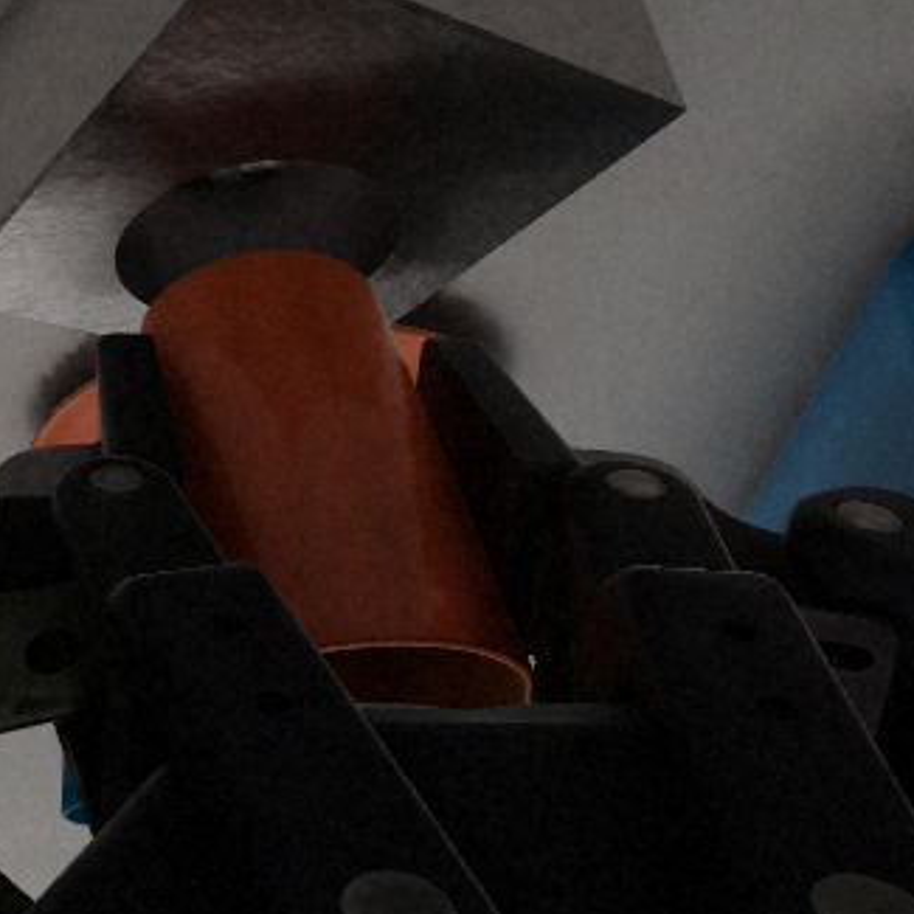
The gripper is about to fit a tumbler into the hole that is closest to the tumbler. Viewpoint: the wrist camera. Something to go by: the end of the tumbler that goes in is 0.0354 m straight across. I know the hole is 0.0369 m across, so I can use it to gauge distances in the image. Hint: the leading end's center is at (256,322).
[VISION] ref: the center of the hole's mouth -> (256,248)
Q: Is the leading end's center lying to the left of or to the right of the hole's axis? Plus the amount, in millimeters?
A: Left, 1.6 mm
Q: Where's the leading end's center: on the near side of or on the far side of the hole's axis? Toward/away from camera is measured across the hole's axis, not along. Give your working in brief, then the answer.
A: Leading end at (256,322), hole at (256,248)
Gap along the axis ≈ 9.0 mm
Pushed straight in, it lands at (246,263)
Its miss has a component of 13.4 px to the far side
Scale that way ≈ 4.14 px/mm
Offset = 13.4 / 4.14 = 3.2 mm
=> Far side
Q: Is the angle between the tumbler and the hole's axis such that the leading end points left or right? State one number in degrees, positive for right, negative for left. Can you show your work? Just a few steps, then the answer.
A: Leading end at (256,322)
30 mm back along its center line: (299,530)
If it were straight, that would be at (294,542)
The difference has a component of 6.9 px right
At about 8.76 px/mm, that's 6.9 / 8.76 = 0.8 mm
Its rear end leans asin(0.8 / 30) = 2° that way, so its leading end points left
=> -2
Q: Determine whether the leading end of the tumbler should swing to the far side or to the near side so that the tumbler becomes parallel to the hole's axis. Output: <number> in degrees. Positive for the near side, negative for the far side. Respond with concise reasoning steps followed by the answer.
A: If it were straight, the tumbler would be seen about 60° from end-on
It's seen about 54° from end-on
Its rear end leans 60 - 54 = 6° to the near side, so its leading end points to the far side
=> 6
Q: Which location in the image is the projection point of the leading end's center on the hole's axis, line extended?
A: (267,307)
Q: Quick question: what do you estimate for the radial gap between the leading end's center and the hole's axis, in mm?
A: 3.6 mm
